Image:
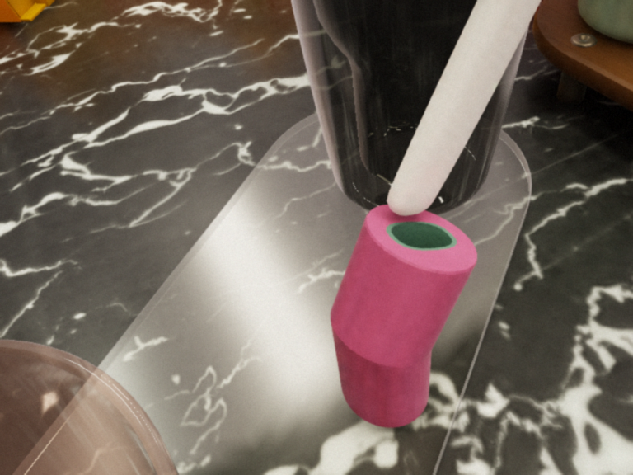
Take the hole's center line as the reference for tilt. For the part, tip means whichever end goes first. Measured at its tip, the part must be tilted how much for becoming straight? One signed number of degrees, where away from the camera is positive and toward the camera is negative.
-2°
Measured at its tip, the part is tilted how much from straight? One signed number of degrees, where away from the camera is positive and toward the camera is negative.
+2°
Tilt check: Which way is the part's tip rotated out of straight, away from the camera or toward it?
The tip is rotated 2° away from the camera.
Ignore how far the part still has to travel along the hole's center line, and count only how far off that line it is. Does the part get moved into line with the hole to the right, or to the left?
right
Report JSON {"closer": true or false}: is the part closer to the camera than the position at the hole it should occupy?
{"closer": false}
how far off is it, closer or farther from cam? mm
farther, 3.9 mm
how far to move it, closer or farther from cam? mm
closer, 3.9 mm
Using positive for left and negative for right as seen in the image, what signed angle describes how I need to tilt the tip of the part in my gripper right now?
-4°
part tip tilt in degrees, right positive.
-4
